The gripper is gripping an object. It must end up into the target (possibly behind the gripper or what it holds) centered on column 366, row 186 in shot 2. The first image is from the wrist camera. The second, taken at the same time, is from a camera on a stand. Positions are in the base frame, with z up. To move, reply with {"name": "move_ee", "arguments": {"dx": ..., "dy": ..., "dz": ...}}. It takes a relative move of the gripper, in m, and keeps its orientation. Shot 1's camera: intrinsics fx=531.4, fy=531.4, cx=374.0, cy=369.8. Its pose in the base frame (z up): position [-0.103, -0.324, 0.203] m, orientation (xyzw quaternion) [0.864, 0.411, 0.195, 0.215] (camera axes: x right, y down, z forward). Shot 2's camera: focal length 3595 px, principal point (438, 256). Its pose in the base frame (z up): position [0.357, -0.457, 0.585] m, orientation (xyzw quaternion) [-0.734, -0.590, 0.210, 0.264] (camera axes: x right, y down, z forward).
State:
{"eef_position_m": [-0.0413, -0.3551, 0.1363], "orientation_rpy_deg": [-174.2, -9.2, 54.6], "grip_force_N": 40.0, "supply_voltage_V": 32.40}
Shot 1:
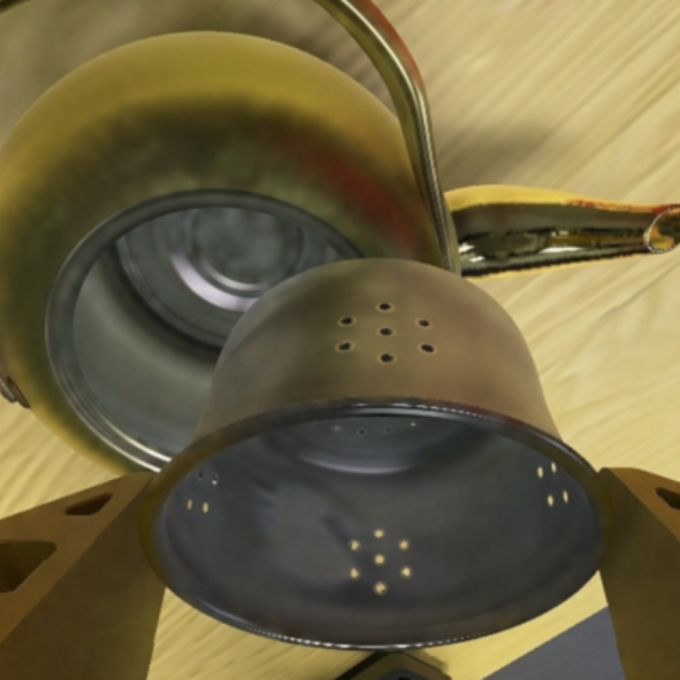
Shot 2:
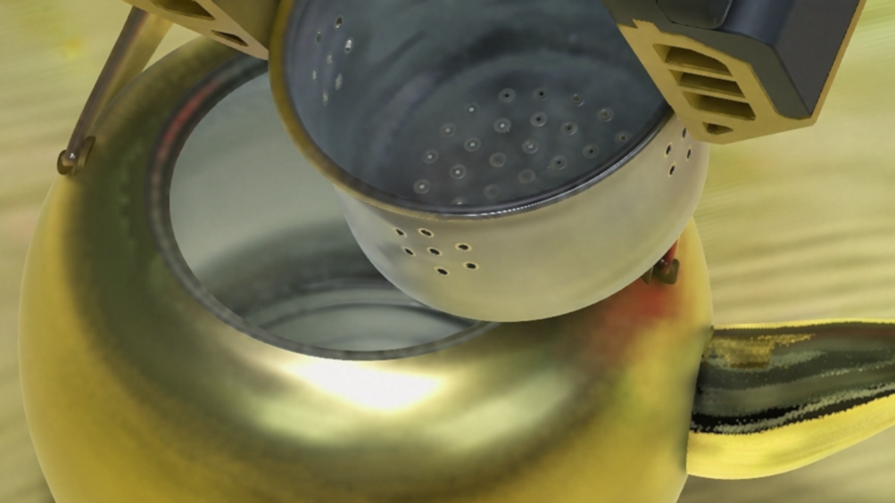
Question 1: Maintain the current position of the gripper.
{"name": "move_ee", "arguments": {"dx": 0.0000, "dy": 0.0000, "dz": 0.0000}}
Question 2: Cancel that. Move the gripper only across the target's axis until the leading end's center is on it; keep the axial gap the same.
{"name": "move_ee", "arguments": {"dx": -0.0170, "dy": -0.0258, "dz": 0.0000}}
